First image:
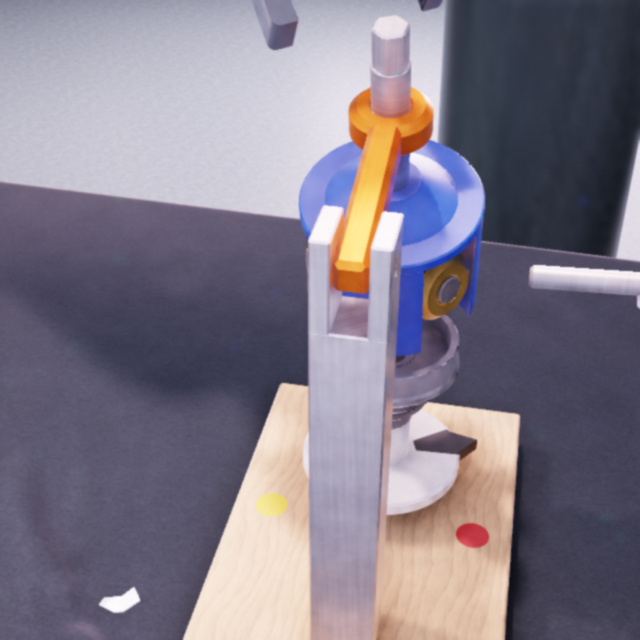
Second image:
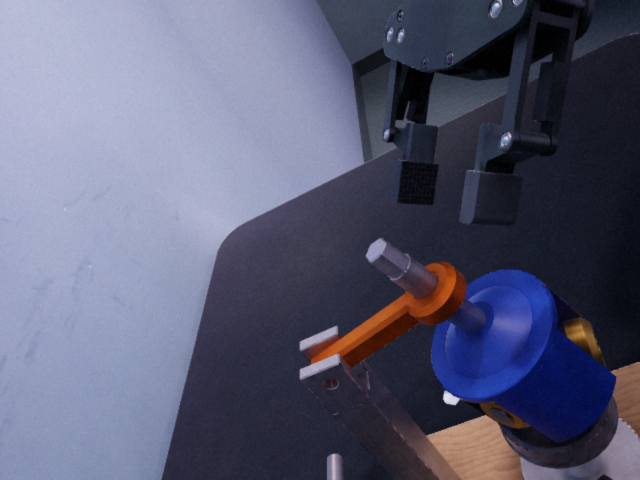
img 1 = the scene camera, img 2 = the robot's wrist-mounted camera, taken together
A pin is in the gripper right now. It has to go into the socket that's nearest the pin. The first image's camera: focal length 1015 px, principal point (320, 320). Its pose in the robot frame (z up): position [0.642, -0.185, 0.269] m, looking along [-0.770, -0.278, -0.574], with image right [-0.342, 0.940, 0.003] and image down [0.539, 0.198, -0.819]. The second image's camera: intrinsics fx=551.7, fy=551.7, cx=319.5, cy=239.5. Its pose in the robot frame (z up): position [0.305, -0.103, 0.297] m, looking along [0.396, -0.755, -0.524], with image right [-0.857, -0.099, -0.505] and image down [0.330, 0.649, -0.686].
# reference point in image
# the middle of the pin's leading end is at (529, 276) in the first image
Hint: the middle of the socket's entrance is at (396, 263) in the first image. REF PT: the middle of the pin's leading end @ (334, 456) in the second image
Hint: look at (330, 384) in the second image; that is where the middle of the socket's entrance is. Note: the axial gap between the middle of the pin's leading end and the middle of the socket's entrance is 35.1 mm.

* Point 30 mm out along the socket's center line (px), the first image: (509, 276)
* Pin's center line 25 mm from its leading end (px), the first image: (628, 283)
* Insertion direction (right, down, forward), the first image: [-0.98, -0.12, 0.17]
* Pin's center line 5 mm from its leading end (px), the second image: (335, 468)
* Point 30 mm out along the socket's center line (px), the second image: (333, 445)
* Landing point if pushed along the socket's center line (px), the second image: (331, 383)
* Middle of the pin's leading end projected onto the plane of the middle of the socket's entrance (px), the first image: (397, 260)
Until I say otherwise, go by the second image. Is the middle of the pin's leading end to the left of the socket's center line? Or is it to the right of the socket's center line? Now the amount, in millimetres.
Right, 0.4 mm
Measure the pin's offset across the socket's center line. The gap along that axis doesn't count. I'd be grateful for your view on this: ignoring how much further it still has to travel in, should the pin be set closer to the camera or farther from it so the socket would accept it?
farther
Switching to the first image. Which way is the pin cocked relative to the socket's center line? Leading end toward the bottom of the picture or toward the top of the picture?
Down
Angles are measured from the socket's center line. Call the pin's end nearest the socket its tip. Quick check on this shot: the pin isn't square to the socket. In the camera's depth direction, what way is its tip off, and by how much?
Away from the camera, 1.6°
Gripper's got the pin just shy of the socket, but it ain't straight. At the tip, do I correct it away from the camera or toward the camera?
Toward
